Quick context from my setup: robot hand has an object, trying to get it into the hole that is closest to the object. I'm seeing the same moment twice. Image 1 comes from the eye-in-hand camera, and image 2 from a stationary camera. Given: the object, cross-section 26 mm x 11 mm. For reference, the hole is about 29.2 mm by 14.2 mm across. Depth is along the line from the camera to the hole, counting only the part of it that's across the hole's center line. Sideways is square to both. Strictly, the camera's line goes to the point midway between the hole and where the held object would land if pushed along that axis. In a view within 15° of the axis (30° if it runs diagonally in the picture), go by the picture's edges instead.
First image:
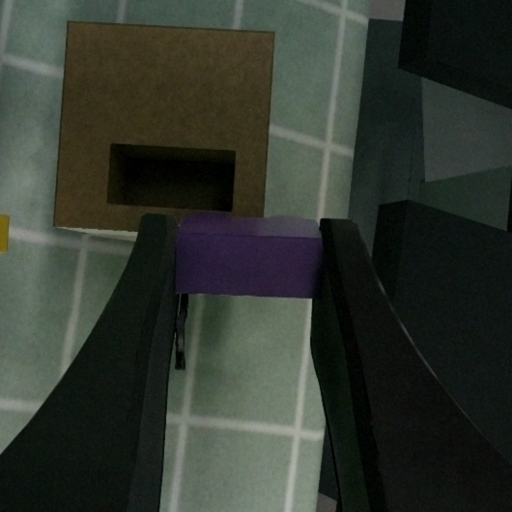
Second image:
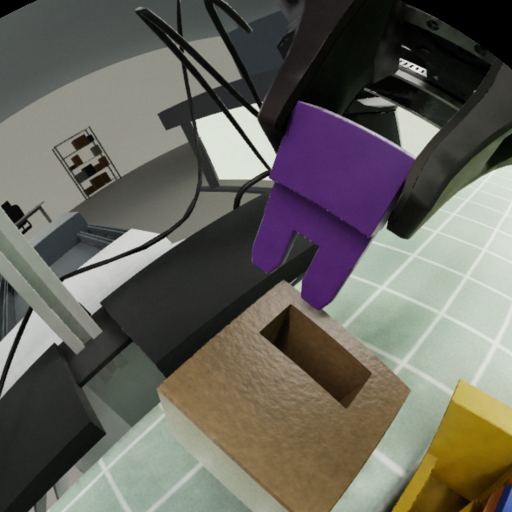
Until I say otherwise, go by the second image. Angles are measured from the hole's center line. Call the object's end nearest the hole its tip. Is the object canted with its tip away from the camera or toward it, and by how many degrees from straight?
Tip toward the camera, 11.7°
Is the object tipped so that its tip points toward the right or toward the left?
Its tip points toward the left.
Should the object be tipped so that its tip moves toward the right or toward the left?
Its tip should move toward the right.
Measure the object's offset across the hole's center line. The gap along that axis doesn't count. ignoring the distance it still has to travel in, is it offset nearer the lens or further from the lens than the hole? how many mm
further from the lens, 13.5 mm
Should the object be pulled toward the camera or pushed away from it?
pulled
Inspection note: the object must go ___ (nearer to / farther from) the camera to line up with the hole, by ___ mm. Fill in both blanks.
Nearer to, 13.5 mm
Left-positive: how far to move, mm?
-15.8 mm
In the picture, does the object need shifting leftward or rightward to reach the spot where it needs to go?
It needs shifting rightward.
